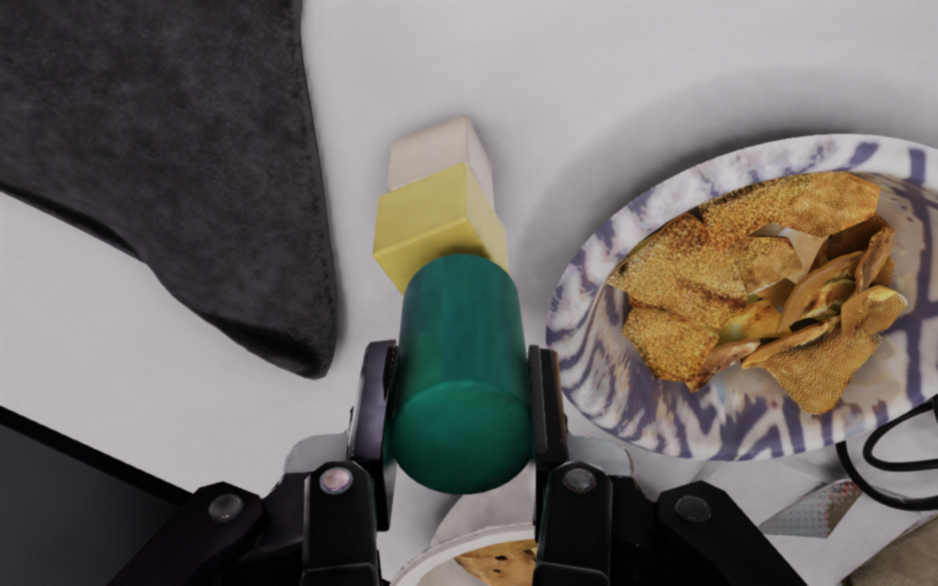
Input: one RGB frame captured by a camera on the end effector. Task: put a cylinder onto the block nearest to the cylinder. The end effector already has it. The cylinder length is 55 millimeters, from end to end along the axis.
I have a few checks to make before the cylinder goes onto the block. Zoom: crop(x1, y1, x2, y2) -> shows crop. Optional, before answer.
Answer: crop(300, 120, 730, 550)
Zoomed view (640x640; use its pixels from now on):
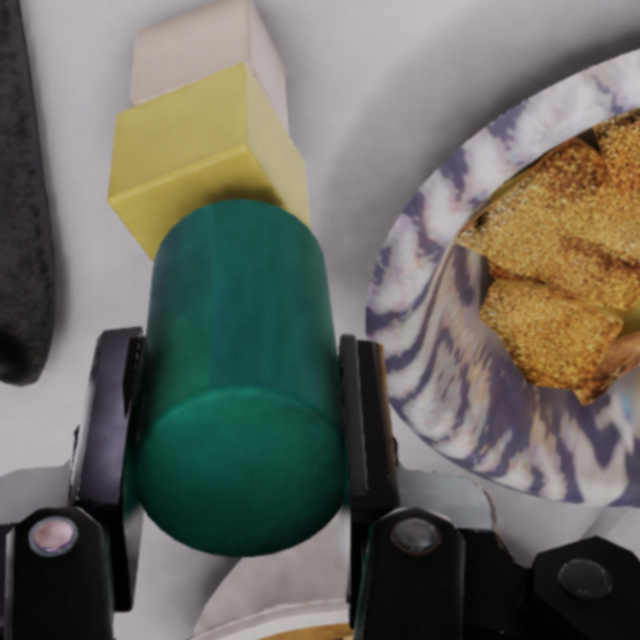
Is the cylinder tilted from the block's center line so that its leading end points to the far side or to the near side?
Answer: Far side
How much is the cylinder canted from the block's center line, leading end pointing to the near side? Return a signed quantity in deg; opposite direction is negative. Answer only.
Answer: -14
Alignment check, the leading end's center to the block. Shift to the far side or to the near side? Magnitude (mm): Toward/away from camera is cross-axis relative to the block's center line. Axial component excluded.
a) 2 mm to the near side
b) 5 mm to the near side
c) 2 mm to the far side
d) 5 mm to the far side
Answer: d
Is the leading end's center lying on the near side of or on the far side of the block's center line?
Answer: Near side
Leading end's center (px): [239, 274]
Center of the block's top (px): [211, 228]
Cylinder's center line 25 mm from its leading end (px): [238, 351]
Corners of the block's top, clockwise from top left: [104, 199], [248, 146], [314, 255], [178, 301]
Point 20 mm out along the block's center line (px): [207, 302]
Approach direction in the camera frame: [0.01, -0.68, 0.73]
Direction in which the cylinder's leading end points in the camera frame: [0.00, -0.49, 0.87]
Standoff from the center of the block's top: 17 mm
